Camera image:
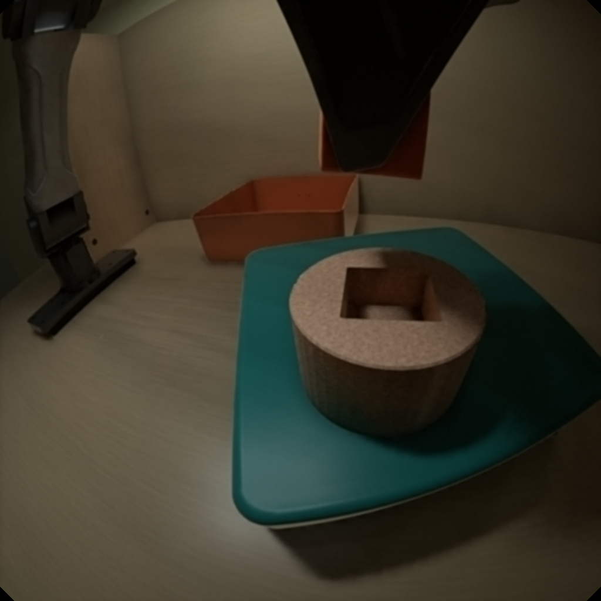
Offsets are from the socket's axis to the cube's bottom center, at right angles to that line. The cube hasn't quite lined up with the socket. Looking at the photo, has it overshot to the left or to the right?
It has overshot to the left.
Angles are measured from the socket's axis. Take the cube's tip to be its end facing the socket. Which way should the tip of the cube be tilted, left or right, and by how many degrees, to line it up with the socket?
Right, 6 degrees
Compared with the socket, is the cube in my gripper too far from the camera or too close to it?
It's too far from the camera.
